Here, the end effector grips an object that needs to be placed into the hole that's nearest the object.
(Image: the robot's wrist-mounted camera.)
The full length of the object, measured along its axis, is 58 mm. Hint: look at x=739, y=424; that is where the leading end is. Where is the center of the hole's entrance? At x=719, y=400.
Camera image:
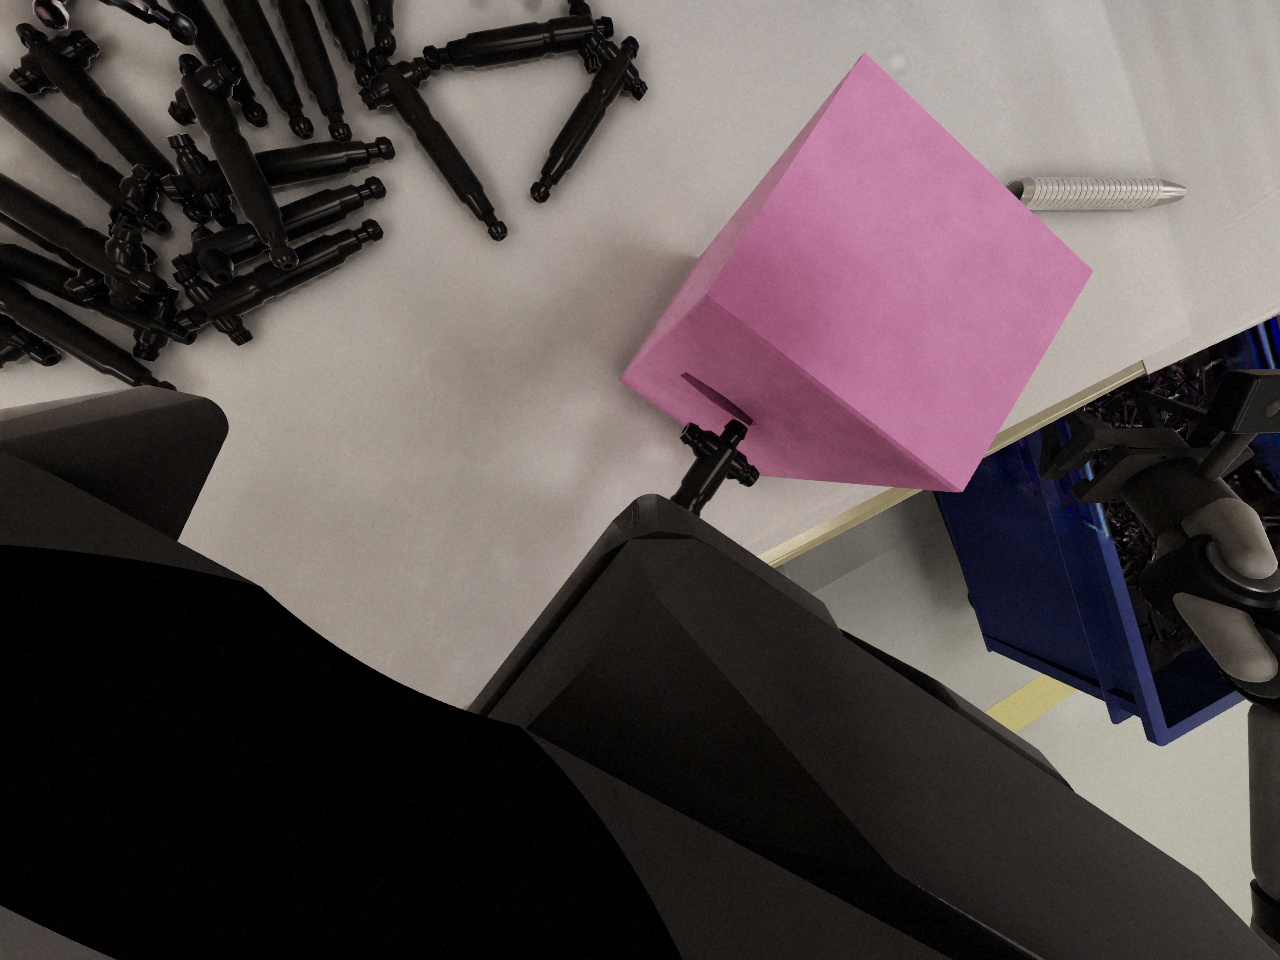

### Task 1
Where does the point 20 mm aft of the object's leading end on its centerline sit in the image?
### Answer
x=693, y=494
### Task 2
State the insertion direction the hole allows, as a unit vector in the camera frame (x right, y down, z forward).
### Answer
[0.54, -0.84, 0.07]
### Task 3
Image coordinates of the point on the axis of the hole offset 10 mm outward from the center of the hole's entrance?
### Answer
x=697, y=434
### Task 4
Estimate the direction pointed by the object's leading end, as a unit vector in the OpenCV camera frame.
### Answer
[0.56, -0.83, 0.04]
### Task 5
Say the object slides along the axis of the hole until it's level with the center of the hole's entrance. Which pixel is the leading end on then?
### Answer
x=746, y=414
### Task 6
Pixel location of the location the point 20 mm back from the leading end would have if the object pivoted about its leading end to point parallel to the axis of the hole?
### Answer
x=695, y=494
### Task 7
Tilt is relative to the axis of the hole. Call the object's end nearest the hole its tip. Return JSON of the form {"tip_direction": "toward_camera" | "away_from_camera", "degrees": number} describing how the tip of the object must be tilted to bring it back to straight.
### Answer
{"tip_direction": "away_from_camera", "degrees": 2}
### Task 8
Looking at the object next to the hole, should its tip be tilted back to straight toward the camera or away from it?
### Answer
Its tip should be tilted back away from the camera.
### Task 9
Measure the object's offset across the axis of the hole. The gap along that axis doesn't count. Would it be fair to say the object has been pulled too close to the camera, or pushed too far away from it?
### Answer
pulled
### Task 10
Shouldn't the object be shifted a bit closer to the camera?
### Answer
No
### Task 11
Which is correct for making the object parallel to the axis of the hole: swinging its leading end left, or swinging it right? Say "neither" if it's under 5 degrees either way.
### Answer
neither
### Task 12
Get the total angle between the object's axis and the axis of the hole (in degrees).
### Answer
2 degrees
